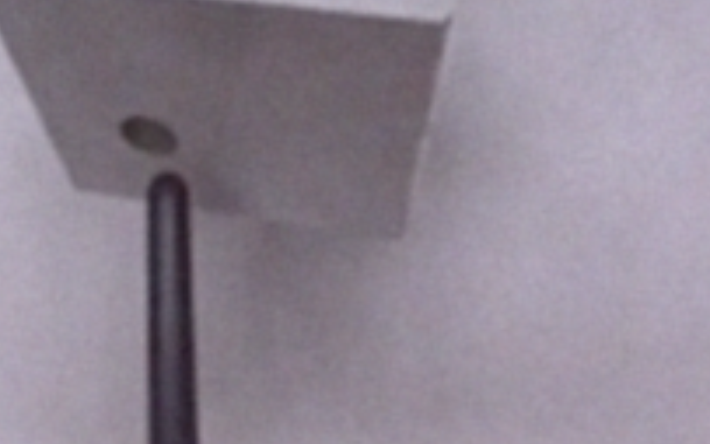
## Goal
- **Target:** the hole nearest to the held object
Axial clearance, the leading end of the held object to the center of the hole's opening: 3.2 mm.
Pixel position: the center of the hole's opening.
(148, 136)
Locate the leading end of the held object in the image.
(167, 173)
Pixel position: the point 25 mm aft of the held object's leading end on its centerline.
(173, 420)
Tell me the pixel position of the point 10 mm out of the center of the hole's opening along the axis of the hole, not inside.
(125, 229)
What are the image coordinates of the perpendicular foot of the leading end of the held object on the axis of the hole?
(141, 166)
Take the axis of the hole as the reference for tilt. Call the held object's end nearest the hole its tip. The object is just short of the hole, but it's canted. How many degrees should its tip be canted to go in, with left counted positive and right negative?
-16°
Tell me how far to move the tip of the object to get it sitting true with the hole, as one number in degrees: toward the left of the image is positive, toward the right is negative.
-16°
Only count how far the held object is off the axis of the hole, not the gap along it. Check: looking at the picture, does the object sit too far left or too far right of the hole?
Too far right
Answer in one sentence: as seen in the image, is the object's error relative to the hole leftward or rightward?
Its error is rightward.
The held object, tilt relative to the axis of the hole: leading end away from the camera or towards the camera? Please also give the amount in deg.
towards, 5°
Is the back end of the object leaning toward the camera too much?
No
